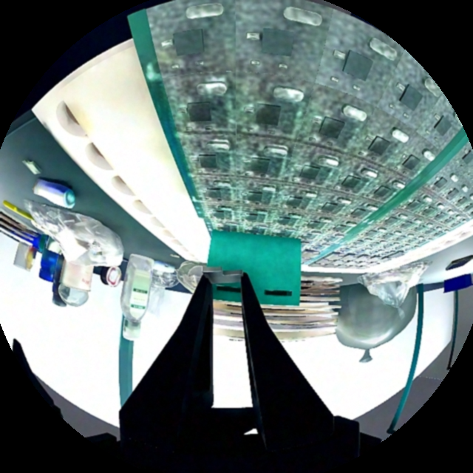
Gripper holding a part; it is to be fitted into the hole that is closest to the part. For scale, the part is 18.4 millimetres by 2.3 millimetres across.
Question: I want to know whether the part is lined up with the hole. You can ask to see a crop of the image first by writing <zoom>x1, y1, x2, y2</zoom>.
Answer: <zoom>170, 240, 270, 340</zoom>
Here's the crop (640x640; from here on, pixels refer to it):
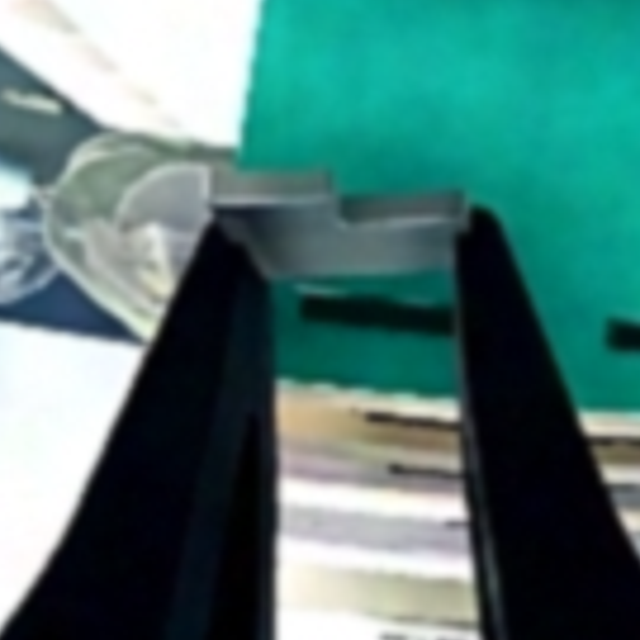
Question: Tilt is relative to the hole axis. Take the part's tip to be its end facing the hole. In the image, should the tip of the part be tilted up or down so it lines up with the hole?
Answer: up
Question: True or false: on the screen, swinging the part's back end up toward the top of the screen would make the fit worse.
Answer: True
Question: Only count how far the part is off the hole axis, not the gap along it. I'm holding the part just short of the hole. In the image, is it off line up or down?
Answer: up
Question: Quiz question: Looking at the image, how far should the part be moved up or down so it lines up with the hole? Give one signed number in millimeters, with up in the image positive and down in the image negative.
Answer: -3.2 mm
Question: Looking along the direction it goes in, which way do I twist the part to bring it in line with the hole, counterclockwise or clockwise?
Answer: Twist it 9° clockwise.
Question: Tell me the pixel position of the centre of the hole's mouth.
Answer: (382, 312)
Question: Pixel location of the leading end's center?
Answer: (358, 263)
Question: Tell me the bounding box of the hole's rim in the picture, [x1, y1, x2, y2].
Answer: [287, 284, 477, 338]
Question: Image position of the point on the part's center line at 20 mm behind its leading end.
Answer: (336, 184)
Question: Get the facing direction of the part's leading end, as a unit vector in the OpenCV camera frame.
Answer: [0.02, 0.51, 0.86]
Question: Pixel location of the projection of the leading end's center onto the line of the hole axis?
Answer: (375, 300)
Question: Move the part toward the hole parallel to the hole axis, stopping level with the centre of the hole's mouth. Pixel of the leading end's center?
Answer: (368, 282)
